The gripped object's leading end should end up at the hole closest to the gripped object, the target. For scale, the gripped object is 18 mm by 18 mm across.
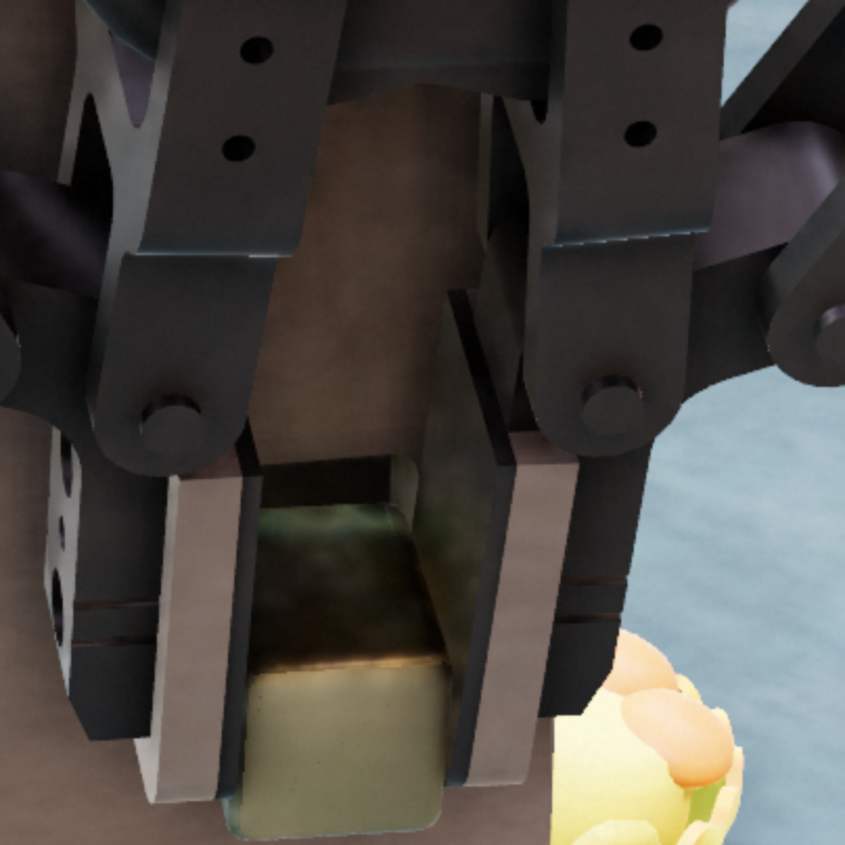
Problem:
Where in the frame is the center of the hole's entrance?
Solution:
(293, 565)

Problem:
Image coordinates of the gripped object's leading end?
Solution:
(294, 589)

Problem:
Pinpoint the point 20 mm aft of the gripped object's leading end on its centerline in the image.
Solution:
(335, 732)

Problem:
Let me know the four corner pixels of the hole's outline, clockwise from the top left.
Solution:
(168, 473), (419, 451), (415, 655), (170, 677)

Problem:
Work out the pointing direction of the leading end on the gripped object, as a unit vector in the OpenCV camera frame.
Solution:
[-0.18, -0.58, 0.80]

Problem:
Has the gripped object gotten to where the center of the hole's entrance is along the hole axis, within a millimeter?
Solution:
no

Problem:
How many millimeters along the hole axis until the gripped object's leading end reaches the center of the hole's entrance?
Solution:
2.8 mm

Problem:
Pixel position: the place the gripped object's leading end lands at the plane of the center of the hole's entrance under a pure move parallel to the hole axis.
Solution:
(289, 570)

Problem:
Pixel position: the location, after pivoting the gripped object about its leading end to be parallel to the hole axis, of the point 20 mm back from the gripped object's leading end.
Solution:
(332, 730)

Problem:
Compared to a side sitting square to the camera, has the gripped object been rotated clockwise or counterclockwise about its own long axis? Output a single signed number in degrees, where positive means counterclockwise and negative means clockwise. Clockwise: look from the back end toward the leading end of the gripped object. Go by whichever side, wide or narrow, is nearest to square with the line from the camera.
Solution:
-16

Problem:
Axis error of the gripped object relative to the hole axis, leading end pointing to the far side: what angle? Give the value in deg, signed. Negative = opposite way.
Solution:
-1

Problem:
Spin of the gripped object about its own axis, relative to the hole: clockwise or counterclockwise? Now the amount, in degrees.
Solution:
clockwise, 3°

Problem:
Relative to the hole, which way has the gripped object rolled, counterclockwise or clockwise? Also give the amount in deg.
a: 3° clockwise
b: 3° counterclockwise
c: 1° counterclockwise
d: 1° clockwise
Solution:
a

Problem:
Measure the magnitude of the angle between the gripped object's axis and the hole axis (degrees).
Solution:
1°
